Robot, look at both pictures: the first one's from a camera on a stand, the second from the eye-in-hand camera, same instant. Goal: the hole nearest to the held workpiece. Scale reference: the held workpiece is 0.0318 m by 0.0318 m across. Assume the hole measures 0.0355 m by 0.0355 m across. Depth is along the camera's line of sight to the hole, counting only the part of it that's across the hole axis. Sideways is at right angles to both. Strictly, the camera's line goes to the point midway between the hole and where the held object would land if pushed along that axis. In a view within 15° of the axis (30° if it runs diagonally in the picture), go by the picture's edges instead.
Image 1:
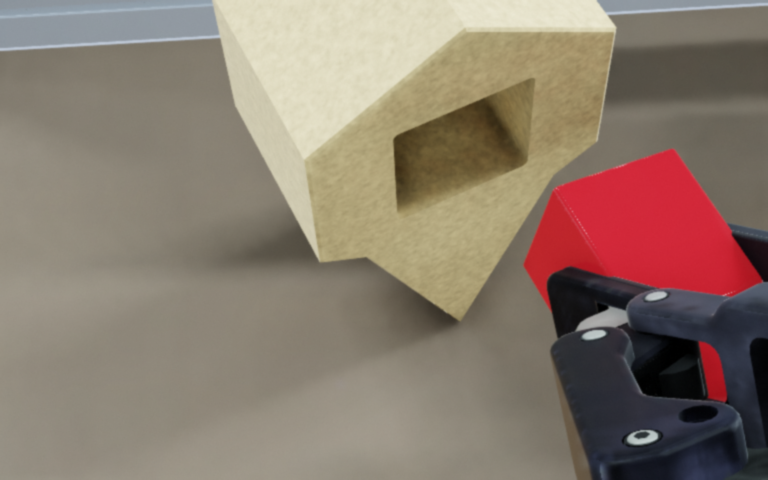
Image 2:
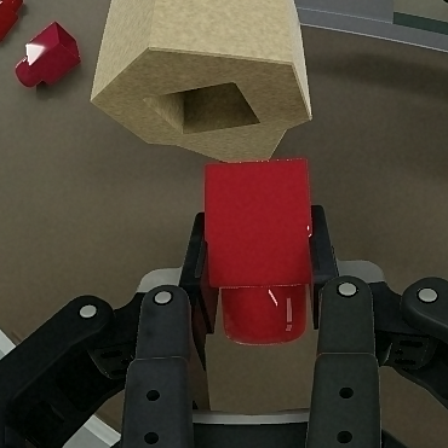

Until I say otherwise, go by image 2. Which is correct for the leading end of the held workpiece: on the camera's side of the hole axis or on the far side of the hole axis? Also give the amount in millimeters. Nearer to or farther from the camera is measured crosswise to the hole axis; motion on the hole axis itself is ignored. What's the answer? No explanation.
4.8 mm to the camera's side

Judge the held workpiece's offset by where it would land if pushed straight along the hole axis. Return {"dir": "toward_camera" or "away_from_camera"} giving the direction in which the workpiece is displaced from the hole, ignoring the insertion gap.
{"dir": "toward_camera"}

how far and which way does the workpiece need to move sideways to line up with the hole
19.3 mm left

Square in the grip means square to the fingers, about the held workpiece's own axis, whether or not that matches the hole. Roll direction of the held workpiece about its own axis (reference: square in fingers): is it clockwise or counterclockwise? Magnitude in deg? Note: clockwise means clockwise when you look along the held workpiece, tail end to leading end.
0°

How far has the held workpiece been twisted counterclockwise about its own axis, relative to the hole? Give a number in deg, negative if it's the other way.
-10

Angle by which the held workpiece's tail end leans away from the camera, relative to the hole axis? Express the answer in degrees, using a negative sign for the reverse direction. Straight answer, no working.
1

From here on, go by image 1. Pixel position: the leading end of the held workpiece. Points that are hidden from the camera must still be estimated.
(596, 208)

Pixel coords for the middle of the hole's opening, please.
(464, 151)

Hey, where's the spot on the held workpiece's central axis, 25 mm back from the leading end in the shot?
(653, 296)

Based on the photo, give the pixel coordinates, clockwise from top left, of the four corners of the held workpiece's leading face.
(553, 186), (675, 146), (635, 226), (521, 266)

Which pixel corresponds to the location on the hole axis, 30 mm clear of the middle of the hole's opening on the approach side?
(527, 250)

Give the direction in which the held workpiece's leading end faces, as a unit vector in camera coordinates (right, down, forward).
[-0.43, -0.78, 0.45]

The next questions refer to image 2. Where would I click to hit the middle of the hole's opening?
(204, 111)

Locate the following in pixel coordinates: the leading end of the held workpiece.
(258, 174)

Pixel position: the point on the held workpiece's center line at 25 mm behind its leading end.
(261, 246)

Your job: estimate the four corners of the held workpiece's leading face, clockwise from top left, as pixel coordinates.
(204, 163), (306, 157), (303, 182), (221, 187)

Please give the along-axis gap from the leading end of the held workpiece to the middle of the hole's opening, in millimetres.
26.7

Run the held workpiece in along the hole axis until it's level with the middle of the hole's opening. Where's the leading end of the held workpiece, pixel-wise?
(255, 105)

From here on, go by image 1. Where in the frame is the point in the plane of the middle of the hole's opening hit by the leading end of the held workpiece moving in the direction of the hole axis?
(538, 122)

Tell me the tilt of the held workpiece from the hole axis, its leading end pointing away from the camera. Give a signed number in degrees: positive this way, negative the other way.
-1
